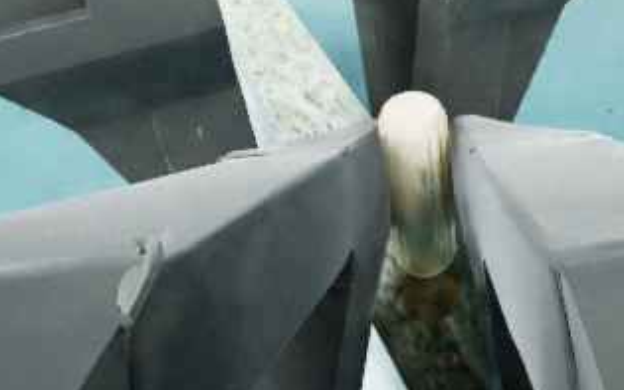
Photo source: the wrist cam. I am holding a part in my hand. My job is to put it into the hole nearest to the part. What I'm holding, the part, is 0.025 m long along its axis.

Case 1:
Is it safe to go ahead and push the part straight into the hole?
Not yet. Tilt the part's back end 7° away from the viewer, pivoting on its leading end. Move the part 5.1 mm toward the viewer. Then push it straight in.
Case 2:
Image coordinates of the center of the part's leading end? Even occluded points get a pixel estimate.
(425,259)
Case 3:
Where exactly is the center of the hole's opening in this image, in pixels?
(429,296)
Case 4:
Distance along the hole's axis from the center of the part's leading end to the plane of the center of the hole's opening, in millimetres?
1.3 mm
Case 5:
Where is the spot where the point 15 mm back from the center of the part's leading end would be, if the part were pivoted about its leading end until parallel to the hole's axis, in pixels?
(416,161)
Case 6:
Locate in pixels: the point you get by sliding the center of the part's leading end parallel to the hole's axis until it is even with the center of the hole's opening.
(426,267)
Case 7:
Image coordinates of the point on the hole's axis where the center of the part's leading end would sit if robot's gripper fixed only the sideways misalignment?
(429,287)
